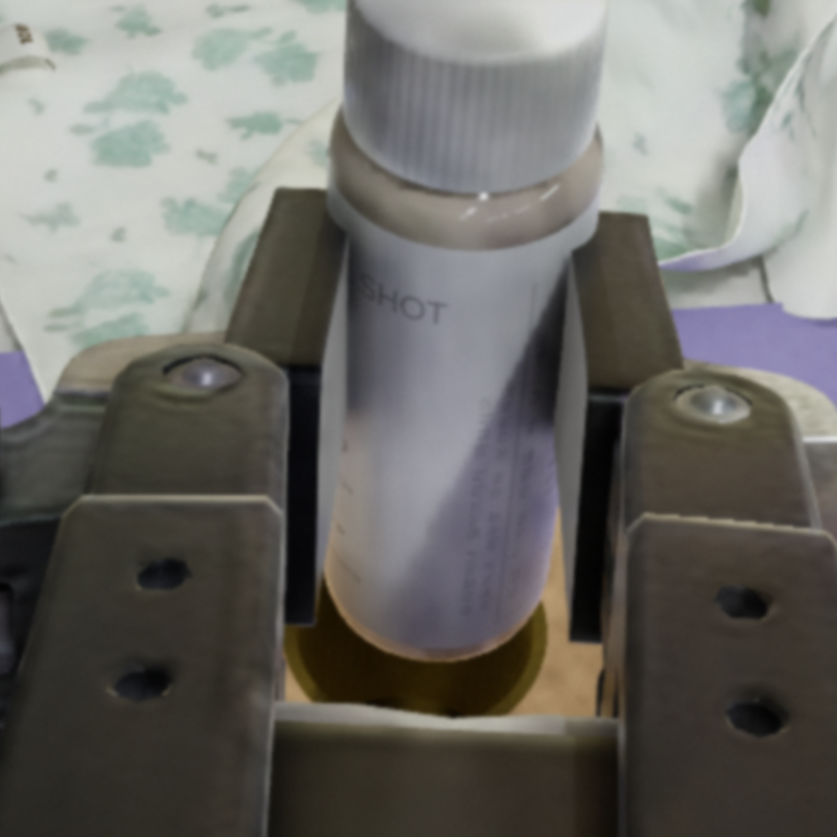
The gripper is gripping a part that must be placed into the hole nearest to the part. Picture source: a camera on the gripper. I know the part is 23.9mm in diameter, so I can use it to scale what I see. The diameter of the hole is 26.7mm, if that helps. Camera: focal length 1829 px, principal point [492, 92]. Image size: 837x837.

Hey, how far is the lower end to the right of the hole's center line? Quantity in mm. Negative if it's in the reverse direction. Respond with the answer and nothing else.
+1.7

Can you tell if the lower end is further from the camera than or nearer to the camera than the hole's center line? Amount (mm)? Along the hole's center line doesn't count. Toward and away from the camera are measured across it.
3.0 mm nearer

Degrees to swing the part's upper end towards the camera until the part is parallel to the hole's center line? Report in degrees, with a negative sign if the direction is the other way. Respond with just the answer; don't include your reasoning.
-0.8

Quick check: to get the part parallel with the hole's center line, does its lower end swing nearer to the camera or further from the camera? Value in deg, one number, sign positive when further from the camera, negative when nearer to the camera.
-0.8

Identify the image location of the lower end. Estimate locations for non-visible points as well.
[435, 572]

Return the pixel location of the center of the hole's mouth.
[415, 625]

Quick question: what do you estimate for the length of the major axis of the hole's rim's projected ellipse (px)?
238

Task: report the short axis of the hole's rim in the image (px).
201

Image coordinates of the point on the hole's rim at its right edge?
[533, 634]

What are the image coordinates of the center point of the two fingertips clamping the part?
[457, 300]

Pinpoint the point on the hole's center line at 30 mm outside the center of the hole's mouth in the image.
[429, 448]

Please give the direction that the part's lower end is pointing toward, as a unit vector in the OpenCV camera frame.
[-0.07, 0.78, 0.63]

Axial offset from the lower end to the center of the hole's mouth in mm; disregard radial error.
13.7 mm

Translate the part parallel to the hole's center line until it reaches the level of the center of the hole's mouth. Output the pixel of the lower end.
[428, 649]
